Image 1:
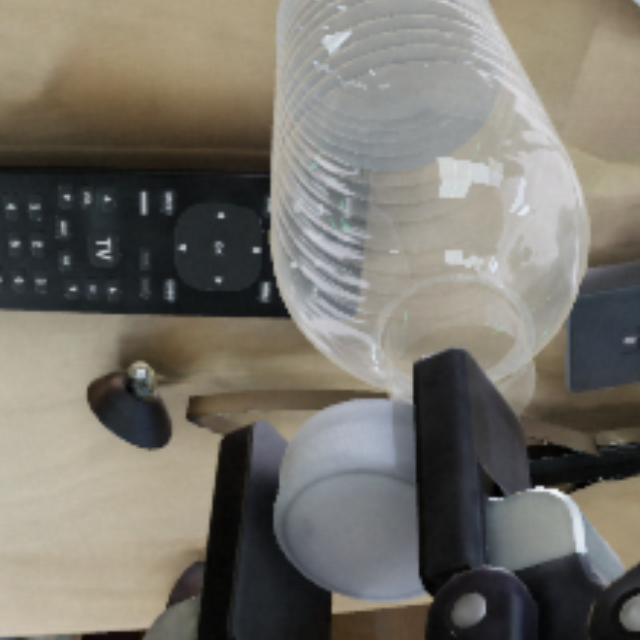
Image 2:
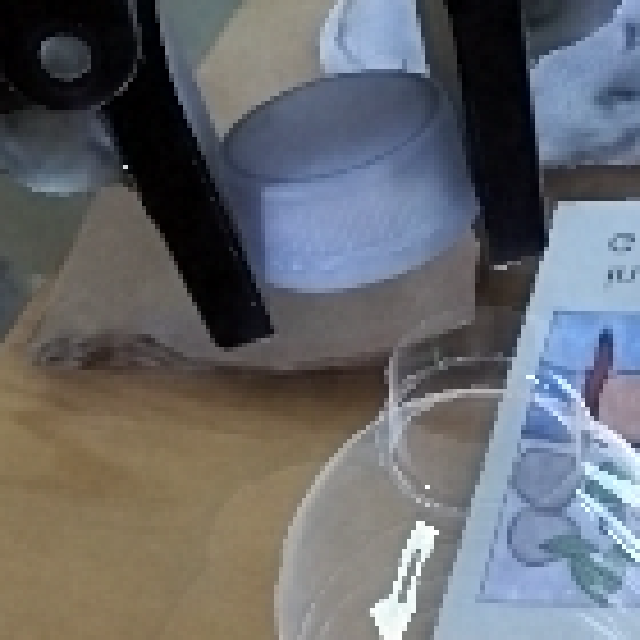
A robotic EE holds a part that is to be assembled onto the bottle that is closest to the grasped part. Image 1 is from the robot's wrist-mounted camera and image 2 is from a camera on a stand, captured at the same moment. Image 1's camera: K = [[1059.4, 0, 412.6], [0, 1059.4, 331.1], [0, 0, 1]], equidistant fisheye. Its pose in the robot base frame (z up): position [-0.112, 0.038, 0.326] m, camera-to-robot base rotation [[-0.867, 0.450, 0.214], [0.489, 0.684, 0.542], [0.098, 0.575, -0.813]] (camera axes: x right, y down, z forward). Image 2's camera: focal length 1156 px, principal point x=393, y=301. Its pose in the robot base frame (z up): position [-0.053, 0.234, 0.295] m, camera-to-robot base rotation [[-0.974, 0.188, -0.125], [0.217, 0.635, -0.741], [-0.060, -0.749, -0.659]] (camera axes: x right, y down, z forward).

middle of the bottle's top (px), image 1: x=454, y=349
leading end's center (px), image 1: x=381, y=478
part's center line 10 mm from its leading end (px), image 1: x=373, y=526
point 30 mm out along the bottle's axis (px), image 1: x=481, y=472
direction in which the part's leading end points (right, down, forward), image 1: [0.10, -0.54, 0.84]
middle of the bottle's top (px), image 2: x=484, y=425
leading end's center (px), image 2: x=359, y=217
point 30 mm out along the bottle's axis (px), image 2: x=482, y=239
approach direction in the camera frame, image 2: [0.06, 0.75, 0.66]
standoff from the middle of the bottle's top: 30.4 mm
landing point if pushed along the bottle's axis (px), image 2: x=378, y=403
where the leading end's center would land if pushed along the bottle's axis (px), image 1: x=368, y=351
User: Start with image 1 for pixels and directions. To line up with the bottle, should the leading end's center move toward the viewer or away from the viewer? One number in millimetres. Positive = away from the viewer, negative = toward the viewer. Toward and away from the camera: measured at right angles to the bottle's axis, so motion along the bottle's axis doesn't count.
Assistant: 2.3
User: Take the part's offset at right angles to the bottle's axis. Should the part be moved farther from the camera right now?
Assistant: Yes
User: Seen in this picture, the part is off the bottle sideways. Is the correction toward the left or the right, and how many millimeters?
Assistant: Toward the right, 14.1 mm
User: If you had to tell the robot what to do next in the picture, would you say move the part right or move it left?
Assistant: I'd say move it right.
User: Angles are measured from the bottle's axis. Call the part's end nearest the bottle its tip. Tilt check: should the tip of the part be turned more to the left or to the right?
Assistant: left
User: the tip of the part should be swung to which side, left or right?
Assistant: left
